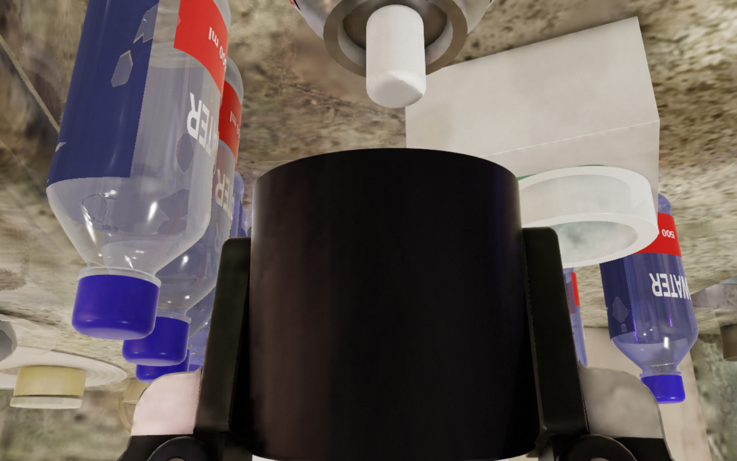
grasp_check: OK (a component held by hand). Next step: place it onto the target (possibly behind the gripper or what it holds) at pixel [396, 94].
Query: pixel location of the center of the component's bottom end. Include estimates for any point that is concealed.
(385, 193)
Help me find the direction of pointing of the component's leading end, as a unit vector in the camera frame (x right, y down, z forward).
[-0.01, -0.97, 0.23]
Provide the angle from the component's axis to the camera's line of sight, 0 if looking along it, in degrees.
73
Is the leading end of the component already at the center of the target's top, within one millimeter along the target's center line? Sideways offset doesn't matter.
no
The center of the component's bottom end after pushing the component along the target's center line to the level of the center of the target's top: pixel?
(384, 111)
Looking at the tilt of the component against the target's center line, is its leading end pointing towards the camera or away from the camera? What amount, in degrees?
9 deg towards
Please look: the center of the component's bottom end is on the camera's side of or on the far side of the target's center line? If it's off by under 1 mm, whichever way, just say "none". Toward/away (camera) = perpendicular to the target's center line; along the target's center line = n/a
far side
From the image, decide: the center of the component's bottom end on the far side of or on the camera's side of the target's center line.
far side
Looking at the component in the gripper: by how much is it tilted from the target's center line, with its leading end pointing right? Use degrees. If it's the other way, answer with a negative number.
0
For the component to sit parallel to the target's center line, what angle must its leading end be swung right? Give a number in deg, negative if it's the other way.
0
